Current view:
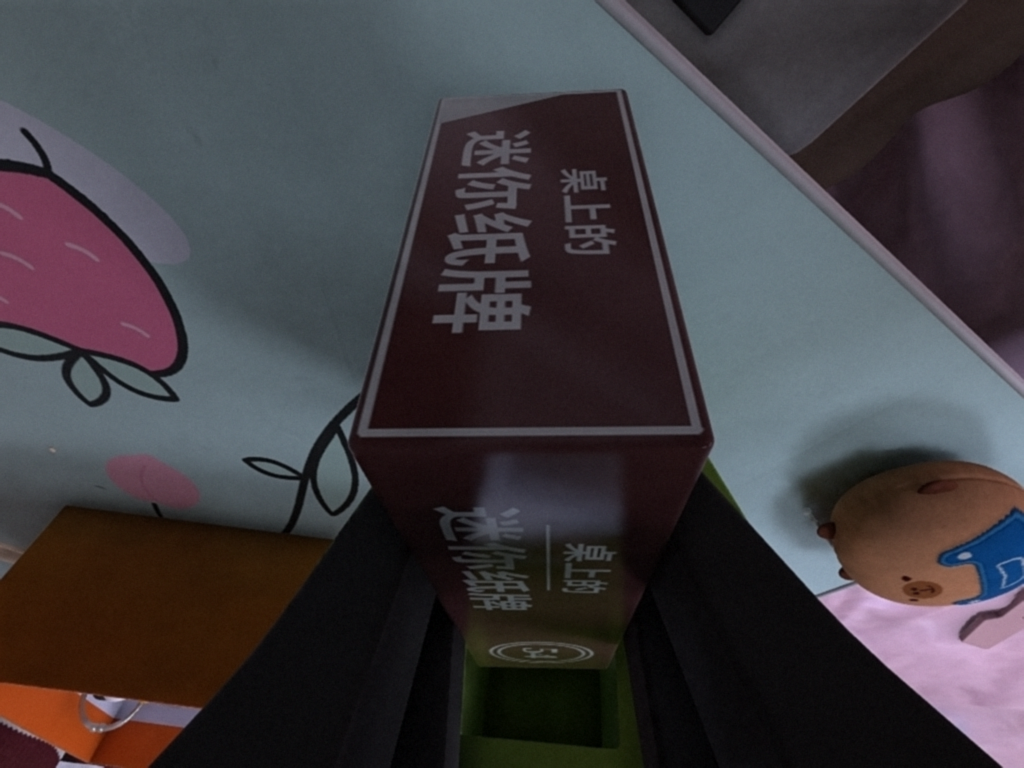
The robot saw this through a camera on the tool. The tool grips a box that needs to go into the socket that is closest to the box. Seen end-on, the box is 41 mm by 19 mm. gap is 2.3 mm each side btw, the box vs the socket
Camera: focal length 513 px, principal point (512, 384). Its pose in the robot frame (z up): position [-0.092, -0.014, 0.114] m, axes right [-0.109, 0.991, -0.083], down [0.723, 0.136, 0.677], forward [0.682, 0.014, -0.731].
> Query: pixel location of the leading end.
(541, 531)
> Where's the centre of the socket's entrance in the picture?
(542, 584)
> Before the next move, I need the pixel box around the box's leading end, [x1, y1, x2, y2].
[476, 429, 608, 670]
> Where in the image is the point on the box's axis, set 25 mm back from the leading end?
(538, 456)
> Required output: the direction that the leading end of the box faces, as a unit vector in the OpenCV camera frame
[0.06, 0.62, 0.78]
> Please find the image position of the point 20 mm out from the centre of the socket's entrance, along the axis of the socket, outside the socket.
(540, 518)
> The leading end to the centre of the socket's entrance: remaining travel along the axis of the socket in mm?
7.8 mm
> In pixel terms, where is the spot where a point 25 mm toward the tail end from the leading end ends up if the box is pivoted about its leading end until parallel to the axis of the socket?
(537, 432)
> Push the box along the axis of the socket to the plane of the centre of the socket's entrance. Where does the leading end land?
(541, 555)
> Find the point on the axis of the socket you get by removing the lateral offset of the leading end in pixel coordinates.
(541, 561)
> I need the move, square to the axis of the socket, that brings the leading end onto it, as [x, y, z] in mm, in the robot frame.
[0.0, 0.3, 5.3]
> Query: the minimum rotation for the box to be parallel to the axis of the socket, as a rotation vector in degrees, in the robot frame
[2, -9, 1]
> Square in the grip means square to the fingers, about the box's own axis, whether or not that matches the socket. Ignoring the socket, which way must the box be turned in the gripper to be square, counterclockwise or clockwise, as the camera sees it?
It must be turned counterclockwise in the gripper.
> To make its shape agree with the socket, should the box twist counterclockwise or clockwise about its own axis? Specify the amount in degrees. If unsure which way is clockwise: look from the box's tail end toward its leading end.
3° clockwise
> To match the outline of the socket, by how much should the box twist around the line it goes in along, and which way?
Clockwise, 3°.
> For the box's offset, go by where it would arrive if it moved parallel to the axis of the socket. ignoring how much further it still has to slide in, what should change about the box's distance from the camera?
make it closer
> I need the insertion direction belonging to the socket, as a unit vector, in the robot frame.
[0.99, 0.17, 0.00]
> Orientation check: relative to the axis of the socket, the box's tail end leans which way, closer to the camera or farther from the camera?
closer
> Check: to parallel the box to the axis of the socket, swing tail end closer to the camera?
no
